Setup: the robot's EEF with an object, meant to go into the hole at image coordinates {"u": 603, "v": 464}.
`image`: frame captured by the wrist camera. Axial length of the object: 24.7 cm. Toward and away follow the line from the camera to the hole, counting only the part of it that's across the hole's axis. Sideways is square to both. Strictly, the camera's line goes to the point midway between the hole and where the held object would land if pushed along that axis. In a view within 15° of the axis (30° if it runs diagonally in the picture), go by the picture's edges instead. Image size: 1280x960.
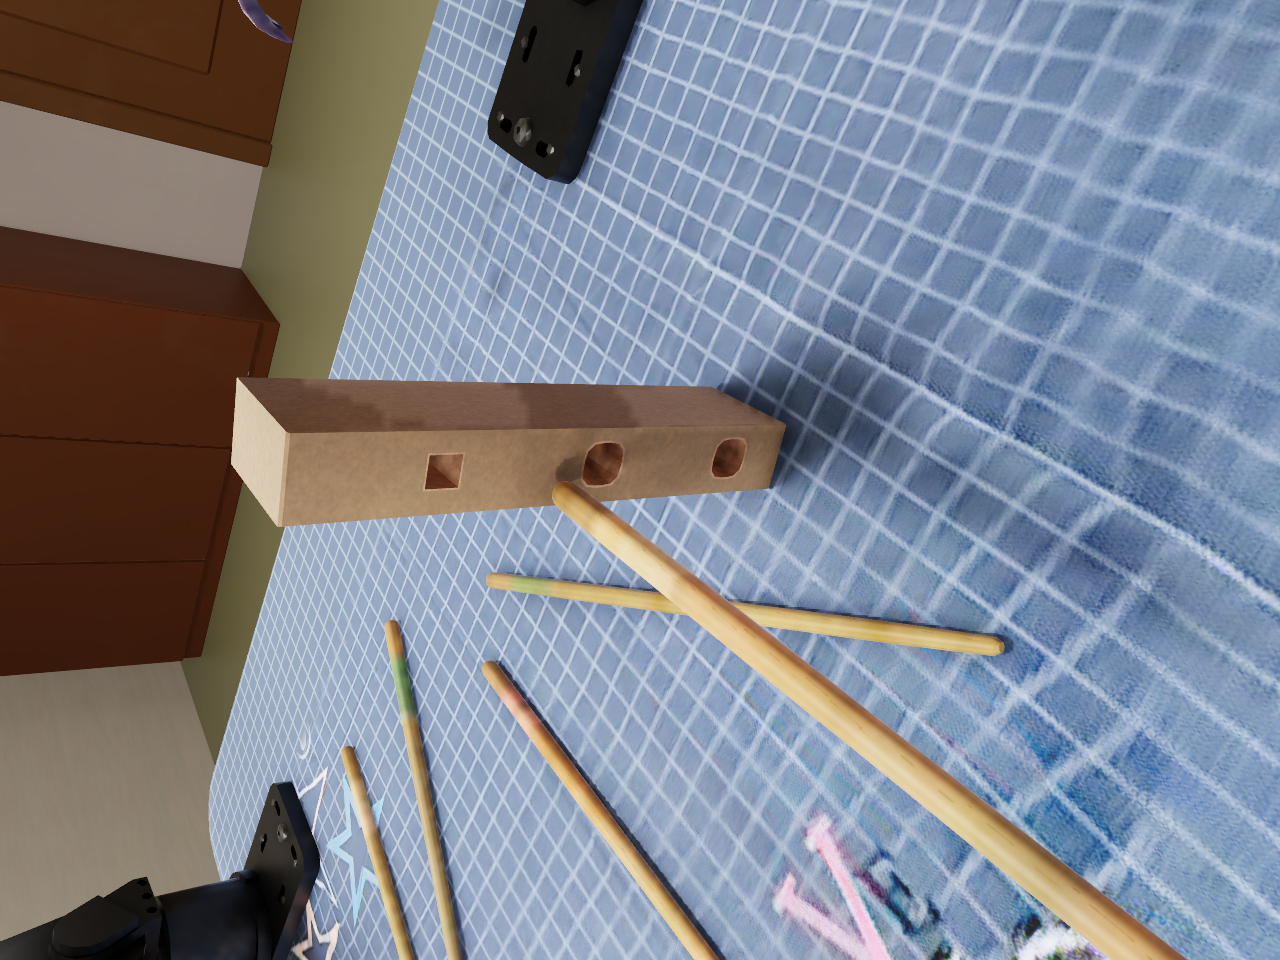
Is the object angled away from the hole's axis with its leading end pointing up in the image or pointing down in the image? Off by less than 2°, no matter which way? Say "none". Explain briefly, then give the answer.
Leading end at (560, 490)
50 mm back along its center line: (675, 582)
If it were straight, that would be at (679, 580)
The difference has a component of 3.8 px down in the image
At about 4.52 px/mm, that's 3.8 / 4.52 = 0.8 mm
Its back end leans asin(0.8 / 50) = 1° that way, so its leading end points up in the image
So: none
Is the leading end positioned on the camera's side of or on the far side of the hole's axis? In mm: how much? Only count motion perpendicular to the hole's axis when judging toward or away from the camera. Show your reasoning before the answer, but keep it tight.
Leading end at (560, 490), hole at (603, 464)
Gap along the axis ≈ 8.3 mm
Pushed straight in, it lands at (543, 477)
Its miss has a component of 40.5 px towards the camera
Scale that way ≈ 2.77 px/mm
Offset = 40.5 / 2.77 = 14.6 mm
So: 14.6 mm to the camera's side
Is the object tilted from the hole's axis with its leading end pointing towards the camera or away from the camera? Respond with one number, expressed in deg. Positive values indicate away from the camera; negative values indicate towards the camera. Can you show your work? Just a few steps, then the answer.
If it were straight, the object would be seen about 41° from end-on
It's seen about 41° from end-on
Its back end leans 41 - 41 = 0°
So: 0
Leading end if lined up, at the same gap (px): (620, 475)
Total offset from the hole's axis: 19.1 mm
